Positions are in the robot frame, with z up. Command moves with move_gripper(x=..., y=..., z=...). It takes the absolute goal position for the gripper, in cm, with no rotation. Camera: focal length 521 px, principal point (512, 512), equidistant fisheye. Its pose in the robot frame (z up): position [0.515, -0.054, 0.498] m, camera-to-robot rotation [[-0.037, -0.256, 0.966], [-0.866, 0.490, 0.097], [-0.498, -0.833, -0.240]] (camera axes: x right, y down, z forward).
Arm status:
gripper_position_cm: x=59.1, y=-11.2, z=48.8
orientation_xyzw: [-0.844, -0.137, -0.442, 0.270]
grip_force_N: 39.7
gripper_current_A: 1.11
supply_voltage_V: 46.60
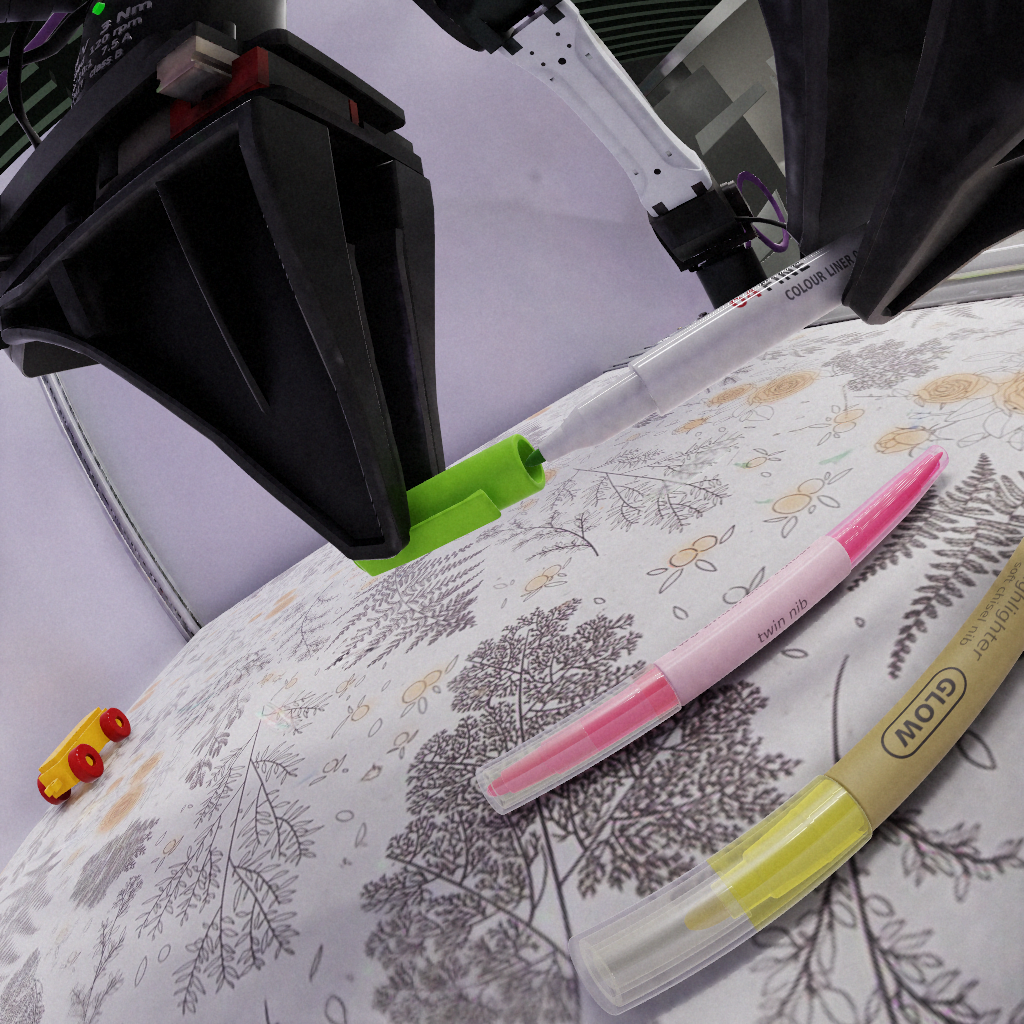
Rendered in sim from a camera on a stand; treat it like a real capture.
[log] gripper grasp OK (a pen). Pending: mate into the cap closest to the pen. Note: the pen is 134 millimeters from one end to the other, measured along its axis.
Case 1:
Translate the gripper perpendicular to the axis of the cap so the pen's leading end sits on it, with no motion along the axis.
move_gripper(x=59.6, y=-11.4, z=48.7)
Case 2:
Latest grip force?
39.7 N
